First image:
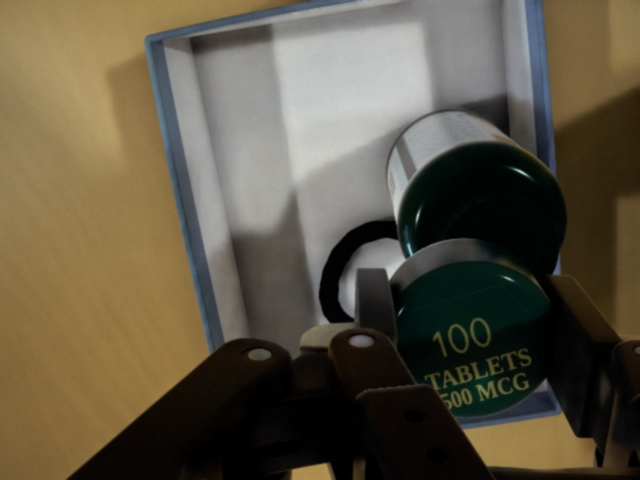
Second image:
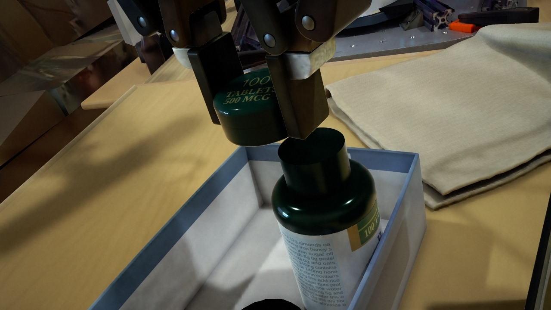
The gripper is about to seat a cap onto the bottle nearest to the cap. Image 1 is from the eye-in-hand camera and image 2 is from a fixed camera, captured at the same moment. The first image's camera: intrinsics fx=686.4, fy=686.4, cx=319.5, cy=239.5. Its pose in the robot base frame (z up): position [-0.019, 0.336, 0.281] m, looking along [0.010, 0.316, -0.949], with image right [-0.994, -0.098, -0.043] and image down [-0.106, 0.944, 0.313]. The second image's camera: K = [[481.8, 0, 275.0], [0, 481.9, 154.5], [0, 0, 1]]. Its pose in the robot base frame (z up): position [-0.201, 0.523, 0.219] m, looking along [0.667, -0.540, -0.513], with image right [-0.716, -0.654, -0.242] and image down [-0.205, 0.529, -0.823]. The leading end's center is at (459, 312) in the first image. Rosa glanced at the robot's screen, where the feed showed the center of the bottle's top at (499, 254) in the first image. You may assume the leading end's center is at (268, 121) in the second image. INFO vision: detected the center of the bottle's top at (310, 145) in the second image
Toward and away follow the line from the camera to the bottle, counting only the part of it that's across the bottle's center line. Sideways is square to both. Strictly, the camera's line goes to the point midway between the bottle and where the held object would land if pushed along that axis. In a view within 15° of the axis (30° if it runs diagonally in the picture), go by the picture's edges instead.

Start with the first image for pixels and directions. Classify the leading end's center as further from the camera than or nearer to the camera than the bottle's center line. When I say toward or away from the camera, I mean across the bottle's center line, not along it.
further
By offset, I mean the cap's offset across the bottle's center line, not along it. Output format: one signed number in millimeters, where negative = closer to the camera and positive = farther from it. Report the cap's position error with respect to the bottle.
2.8
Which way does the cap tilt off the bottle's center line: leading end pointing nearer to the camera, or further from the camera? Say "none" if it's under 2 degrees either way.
none
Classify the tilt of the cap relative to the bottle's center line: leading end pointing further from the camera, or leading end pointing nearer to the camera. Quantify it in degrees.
nearer, 1 degree
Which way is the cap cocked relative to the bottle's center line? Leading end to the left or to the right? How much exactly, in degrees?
right, 1 degree
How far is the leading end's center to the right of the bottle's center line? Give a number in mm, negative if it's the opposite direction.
-15.4
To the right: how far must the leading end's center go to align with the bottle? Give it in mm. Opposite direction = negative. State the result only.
+15.4
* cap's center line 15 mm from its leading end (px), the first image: (468, 340)
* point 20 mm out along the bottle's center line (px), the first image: (516, 282)
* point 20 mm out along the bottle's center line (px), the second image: (301, 106)
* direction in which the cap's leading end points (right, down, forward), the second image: [0.27, 0.81, 0.52]
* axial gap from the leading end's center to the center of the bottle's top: 16.4 mm
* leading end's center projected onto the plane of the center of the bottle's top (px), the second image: (277, 152)
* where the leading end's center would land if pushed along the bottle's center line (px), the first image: (450, 287)
